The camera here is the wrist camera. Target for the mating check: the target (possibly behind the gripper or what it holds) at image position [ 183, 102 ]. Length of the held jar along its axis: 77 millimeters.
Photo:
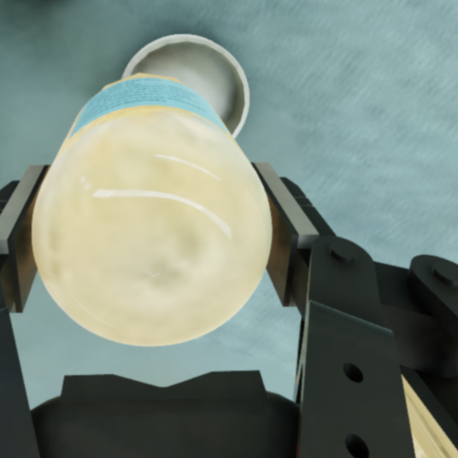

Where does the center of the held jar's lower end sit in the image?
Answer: [146, 139]
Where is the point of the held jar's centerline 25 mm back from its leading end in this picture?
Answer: [148, 165]
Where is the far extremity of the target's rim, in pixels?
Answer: [195, 157]
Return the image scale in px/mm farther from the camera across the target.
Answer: 1.8
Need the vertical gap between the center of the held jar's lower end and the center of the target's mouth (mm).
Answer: 24
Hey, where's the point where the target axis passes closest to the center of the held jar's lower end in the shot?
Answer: [190, 117]
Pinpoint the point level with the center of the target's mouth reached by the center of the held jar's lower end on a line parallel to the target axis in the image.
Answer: [146, 121]
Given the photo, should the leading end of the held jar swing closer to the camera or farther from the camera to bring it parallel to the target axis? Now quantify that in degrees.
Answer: 1° farther
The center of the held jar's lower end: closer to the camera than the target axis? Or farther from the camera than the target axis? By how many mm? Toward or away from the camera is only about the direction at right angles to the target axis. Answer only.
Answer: 6 mm farther
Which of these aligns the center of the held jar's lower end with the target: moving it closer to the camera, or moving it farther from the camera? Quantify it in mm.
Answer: 6 mm closer
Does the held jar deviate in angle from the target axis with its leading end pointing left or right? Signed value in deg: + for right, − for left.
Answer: 0
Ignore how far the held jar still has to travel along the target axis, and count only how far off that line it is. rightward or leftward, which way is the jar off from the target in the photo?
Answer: leftward
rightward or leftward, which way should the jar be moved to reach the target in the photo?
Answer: rightward
